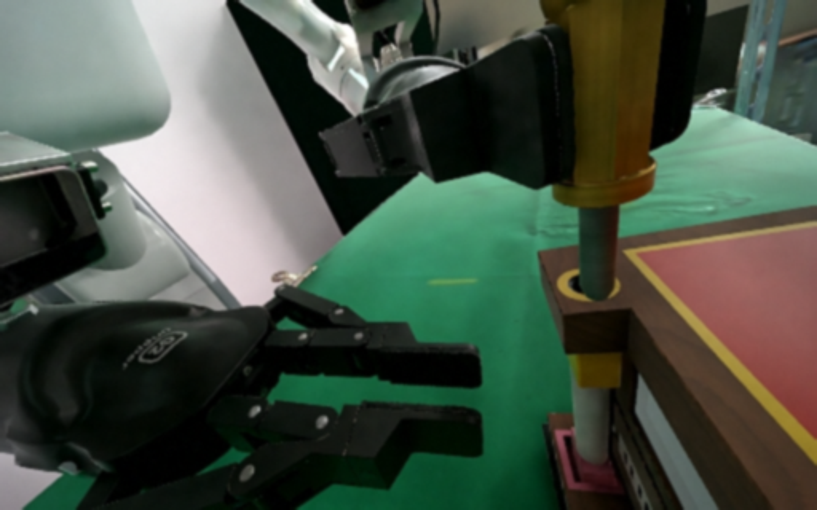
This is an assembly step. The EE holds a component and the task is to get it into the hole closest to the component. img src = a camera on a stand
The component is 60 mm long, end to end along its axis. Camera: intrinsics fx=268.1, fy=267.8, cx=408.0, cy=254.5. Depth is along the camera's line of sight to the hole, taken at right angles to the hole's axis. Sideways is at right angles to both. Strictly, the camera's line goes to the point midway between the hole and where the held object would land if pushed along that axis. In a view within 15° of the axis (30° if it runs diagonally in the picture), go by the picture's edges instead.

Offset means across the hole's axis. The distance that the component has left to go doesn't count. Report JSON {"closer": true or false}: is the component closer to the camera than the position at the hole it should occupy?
{"closer": true}

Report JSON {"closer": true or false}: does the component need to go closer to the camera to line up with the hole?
{"closer": false}

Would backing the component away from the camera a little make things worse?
No

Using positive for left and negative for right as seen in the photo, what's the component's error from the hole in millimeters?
-1.8 mm
